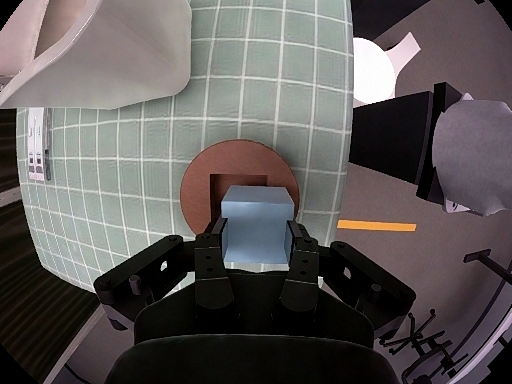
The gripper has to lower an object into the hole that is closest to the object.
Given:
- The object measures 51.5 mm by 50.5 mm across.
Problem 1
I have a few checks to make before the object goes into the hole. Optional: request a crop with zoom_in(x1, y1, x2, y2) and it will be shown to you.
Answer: zoom_in(170, 150, 330, 310)
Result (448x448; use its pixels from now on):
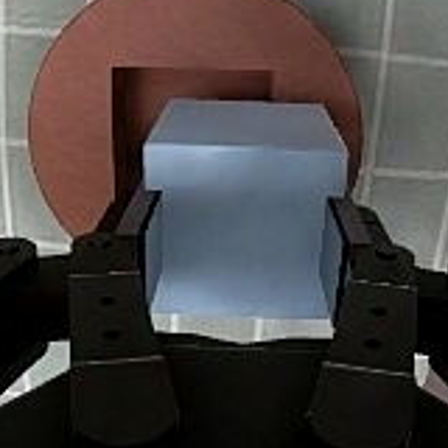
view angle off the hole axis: 18°
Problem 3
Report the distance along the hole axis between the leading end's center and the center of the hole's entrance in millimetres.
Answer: Unclear from this far: about 0 to 17 mm. A closer look would help.
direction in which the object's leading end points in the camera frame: [0.01, -0.25, 0.97]
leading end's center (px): (243, 172)
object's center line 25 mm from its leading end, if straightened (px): (243, 201)
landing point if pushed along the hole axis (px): (243, 169)
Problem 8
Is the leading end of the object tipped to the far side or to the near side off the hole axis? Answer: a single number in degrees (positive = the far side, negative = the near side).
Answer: 0
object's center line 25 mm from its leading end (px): (243, 200)
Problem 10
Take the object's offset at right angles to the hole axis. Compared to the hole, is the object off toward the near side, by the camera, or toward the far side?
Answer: Toward the far side, 5.9 mm.
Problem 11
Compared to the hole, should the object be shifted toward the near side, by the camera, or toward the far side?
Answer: Toward the near side, 5.9 mm.
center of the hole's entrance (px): (191, 146)
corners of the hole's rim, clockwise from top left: (110, 66), (275, 70), (268, 220), (115, 214)
